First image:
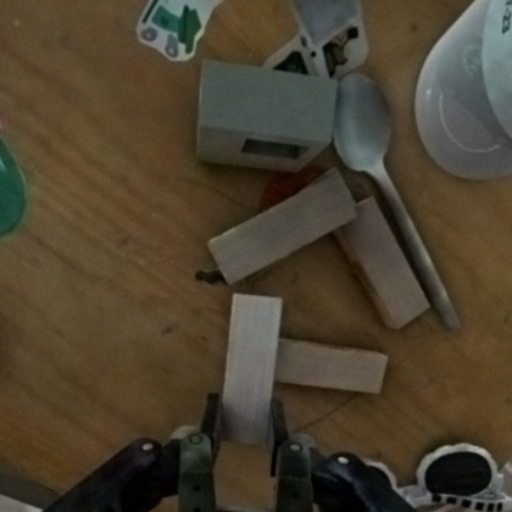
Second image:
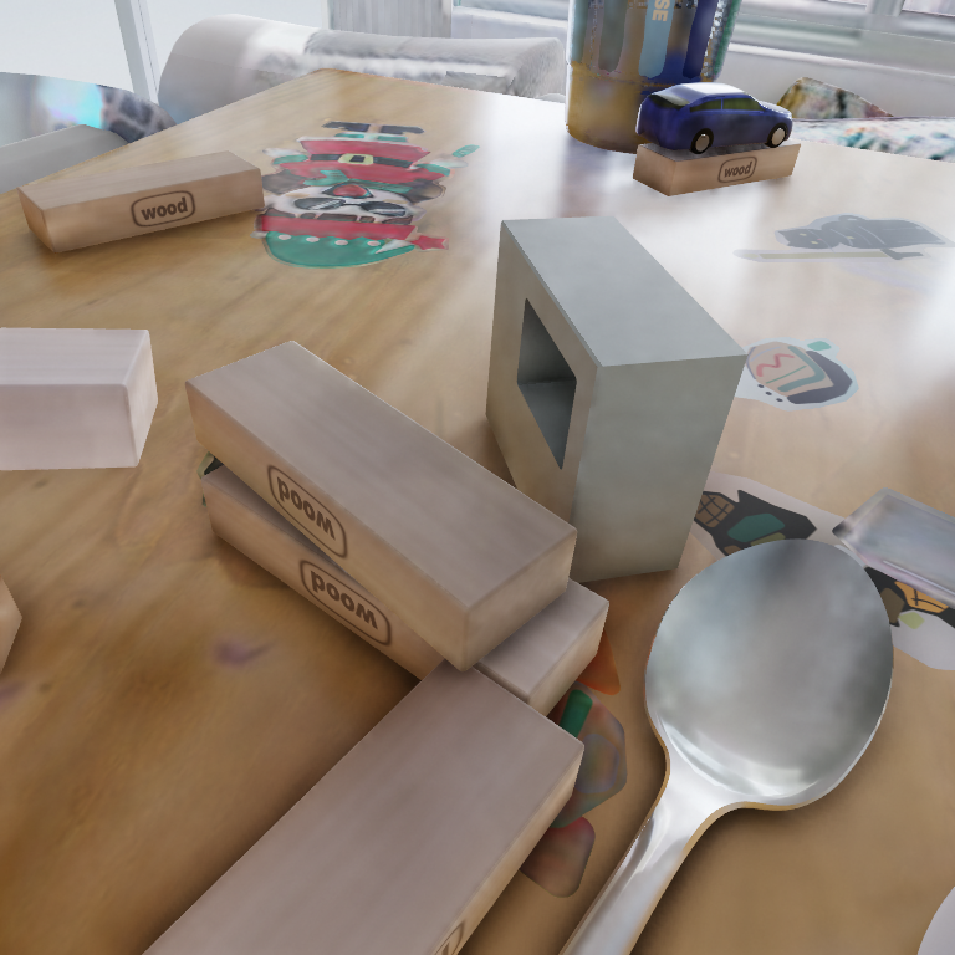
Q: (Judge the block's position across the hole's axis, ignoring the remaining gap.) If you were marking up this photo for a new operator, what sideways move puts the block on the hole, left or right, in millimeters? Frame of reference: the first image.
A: Right, 2 mm
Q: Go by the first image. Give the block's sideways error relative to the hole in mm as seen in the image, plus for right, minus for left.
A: -2 mm
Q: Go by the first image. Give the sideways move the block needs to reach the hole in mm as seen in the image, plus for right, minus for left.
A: +2 mm
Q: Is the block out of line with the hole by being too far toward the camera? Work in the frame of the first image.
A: Yes
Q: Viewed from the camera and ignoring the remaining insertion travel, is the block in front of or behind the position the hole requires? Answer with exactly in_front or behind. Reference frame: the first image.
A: in_front
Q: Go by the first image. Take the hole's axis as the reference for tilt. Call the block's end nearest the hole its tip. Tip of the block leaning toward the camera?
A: No
